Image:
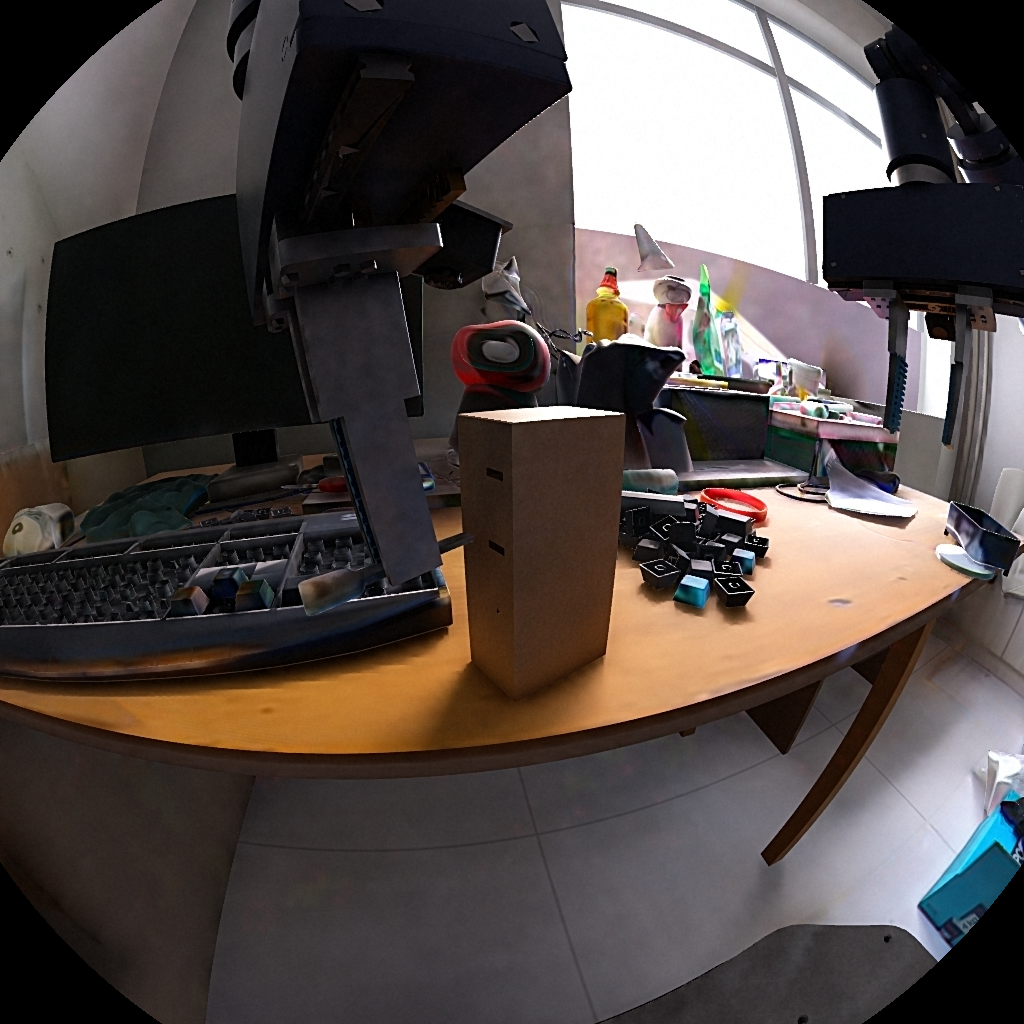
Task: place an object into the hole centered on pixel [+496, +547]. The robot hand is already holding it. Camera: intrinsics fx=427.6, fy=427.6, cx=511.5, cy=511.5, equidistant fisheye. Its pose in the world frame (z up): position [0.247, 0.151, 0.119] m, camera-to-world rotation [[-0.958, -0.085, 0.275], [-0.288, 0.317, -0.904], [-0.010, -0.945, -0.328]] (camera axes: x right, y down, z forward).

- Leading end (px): (471, 535)
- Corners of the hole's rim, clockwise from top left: (488, 539), (504, 548), (504, 556), (488, 546)
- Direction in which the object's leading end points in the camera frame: [0.80, -0.29, 0.53]
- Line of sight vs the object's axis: 64°
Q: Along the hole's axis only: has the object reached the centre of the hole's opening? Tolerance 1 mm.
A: No
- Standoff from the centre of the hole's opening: 4.0 mm
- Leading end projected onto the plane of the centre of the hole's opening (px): (481, 532)
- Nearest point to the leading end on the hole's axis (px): (486, 550)
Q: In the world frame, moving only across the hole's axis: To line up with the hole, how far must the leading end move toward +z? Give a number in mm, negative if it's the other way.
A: -2.4
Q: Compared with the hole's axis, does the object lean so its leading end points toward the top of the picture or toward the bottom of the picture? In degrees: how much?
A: 6° up
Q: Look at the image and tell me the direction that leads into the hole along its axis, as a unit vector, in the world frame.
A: [-0.62, -0.79, 0.00]
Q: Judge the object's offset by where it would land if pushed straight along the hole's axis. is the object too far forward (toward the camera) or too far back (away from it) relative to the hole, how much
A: too far back, 7.0 mm
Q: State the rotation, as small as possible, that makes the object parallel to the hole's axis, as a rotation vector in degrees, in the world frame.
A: [4, -3, -1]
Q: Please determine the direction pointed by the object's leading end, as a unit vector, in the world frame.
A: [-0.59, -0.80, 0.10]
